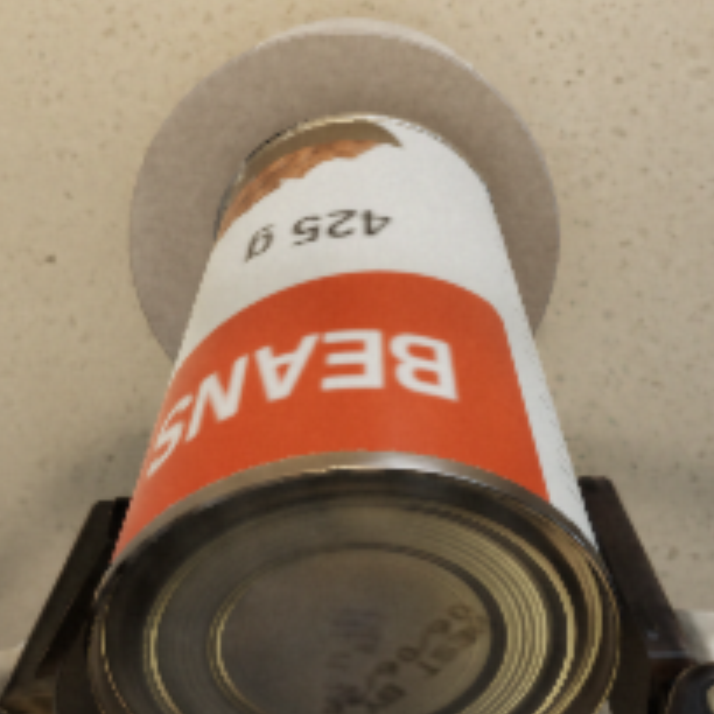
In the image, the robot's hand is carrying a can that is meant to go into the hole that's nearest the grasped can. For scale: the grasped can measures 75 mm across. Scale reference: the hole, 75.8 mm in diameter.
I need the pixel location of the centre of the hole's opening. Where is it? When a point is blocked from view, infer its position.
(346,245)
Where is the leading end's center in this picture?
(360,239)
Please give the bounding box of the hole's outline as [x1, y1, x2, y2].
[213, 115, 477, 368]
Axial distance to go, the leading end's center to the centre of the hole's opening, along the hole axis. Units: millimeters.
Hard to tell from this far: roughly 7 to 31 mm. A closer look would help.
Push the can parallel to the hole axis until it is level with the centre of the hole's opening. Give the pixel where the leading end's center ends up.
(361,225)
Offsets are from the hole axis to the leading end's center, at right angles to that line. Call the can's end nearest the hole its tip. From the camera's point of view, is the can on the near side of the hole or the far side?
The near side.
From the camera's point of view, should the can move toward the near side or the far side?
Toward the far side.
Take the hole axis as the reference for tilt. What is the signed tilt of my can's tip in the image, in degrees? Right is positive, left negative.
-2°
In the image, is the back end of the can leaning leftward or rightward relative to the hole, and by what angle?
Rightward, 2°
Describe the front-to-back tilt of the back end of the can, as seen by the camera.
Leaning away from the camera
